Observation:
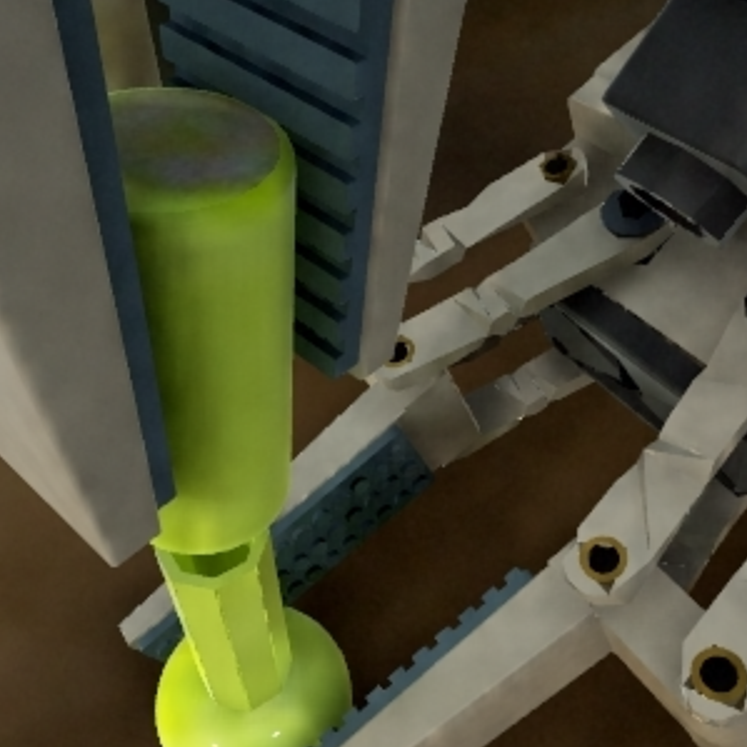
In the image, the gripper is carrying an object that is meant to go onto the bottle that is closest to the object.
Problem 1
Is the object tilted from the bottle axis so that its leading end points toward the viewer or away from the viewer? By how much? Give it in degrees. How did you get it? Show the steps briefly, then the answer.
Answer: If it were straight, the object would be seen about 39° from end-on
It's seen about 37° from end-on
Its rear end leans 39 - 37 = 2° toward the viewer, so its leading end points away from the viewer
Answer: 2° away
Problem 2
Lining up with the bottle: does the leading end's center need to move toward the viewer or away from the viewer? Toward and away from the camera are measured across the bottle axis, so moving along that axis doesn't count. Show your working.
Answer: Leading end at (204, 485), bottle at (212, 539)
Gap along the axis ≈ 14.2 mm
Pushed straight on, it lands at (224, 562)
Its miss has a component of 24.8 px toward the viewer
Scale that way ≈ 7.44 px/mm
Offset = 24.8 / 7.44 = 3.3 mm
Answer: away
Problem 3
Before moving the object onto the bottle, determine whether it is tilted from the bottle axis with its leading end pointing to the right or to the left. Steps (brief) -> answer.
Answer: Leading end at (204, 485)
30 mm back along its center line: (172, 230)
If it were straight, that would be at (138, 228)
The difference has a component of 32.4 px to the right
At about 14.51 px/mm, that's 32.4 / 14.51 = 2.2 mm
Its rear end leans asin(2.2 / 30) = 4° that way, so its leading end points to the left
Answer: left
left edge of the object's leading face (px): (117, 505)
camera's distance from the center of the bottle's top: 9.4 cm
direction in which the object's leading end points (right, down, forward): [-0.08, 0.68, 0.73]
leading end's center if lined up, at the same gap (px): (191, 461)
